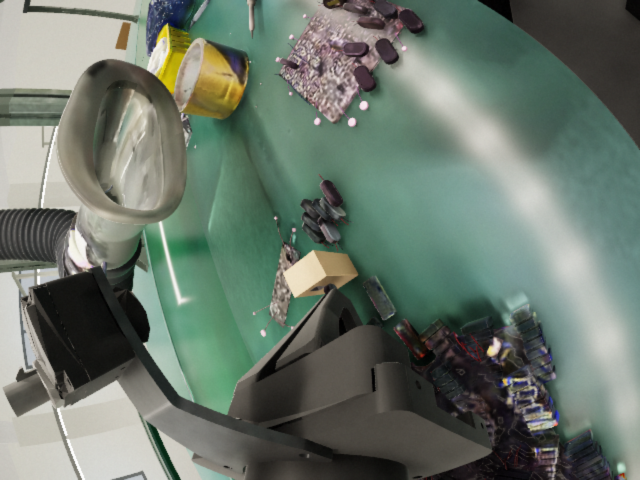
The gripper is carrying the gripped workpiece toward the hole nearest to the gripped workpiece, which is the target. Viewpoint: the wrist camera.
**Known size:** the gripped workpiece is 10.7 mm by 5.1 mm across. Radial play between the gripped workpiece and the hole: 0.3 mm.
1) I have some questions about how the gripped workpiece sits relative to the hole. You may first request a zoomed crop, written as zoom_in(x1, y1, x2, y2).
zoom_in(280, 240, 380, 340)
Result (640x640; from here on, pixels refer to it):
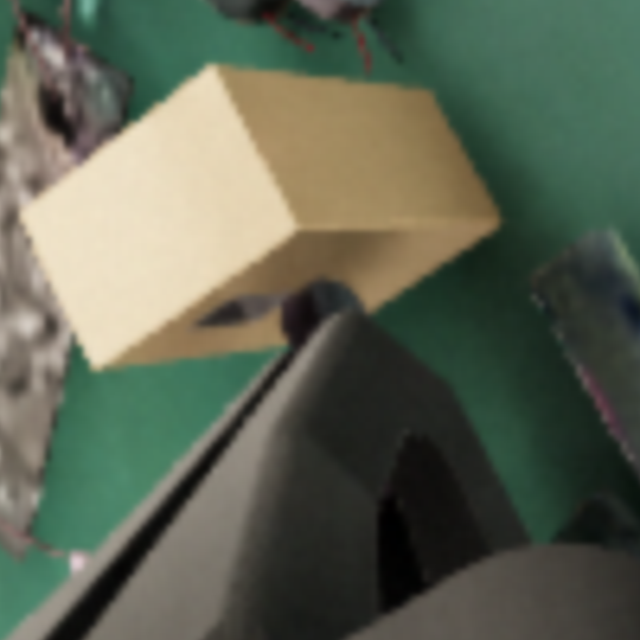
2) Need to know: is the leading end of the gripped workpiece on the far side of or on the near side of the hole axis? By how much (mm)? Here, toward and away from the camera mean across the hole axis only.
Unclear from this view: probably between 3 mm to the near side and 9 mm to the far side. I'd look again from closer, or from another side.
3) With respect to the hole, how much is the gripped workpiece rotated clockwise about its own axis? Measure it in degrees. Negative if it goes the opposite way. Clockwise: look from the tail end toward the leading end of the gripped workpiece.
6.6
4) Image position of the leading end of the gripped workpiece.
[308, 287]
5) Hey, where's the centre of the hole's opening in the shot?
[243, 310]
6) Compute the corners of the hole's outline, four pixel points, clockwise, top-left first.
[187, 328], [233, 297], [297, 292], [253, 322]
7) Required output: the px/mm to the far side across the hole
2.4
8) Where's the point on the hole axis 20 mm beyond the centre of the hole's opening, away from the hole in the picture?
[341, 499]
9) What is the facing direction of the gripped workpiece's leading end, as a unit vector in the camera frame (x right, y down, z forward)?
[-0.44, -0.79, 0.43]
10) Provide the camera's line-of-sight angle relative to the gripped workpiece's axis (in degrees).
73.4°
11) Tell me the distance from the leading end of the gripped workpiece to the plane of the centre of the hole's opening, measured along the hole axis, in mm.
1 mm
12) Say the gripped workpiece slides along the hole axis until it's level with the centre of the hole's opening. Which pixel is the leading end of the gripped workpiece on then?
[303, 277]
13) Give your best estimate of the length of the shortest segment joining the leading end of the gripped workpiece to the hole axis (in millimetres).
6 mm
